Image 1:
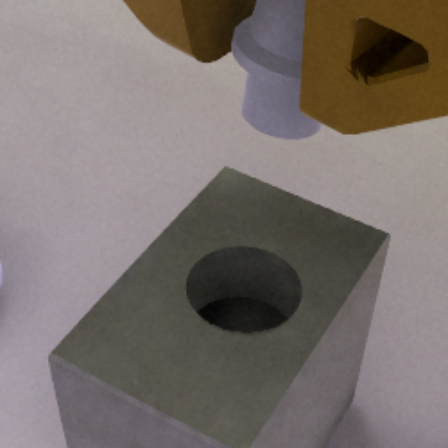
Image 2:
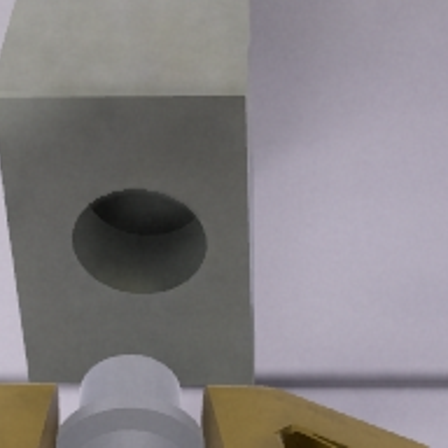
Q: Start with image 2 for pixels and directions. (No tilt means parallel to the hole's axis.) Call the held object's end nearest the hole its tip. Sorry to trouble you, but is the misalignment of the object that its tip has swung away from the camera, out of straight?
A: Yes
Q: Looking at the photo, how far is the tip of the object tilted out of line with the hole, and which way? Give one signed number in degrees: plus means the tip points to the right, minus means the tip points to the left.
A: -4°
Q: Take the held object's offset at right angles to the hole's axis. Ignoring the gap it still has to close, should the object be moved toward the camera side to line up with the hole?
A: No
